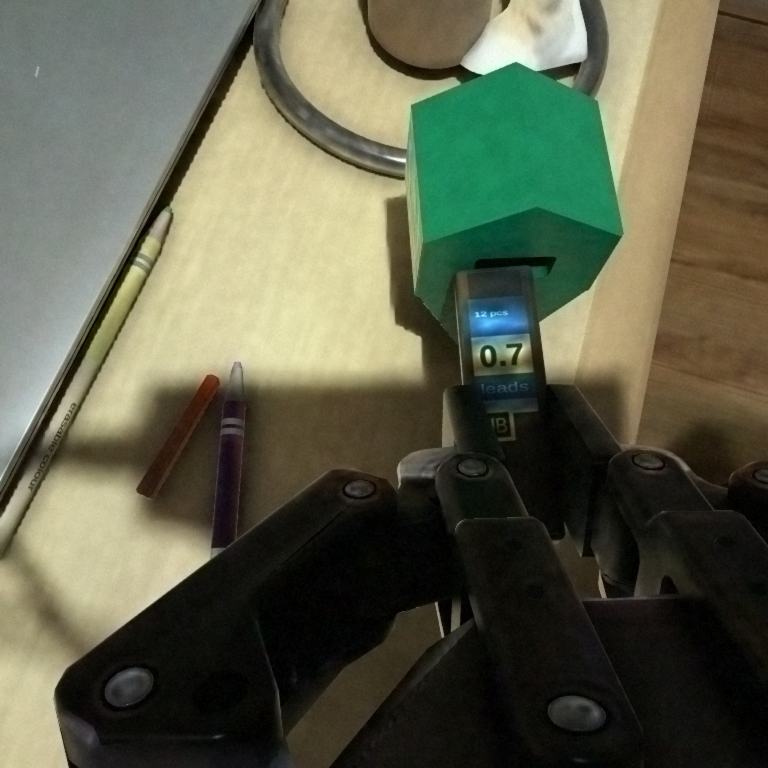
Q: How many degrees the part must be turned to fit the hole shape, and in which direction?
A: 7° clockwise
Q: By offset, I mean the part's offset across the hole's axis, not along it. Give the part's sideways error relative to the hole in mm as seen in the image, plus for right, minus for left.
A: -5.2 mm
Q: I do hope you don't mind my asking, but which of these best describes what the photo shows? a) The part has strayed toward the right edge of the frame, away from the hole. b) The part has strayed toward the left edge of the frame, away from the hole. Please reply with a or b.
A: b
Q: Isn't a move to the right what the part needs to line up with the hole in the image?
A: Yes
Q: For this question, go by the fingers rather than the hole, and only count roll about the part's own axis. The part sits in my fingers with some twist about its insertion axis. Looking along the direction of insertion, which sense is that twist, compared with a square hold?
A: Counterclockwise
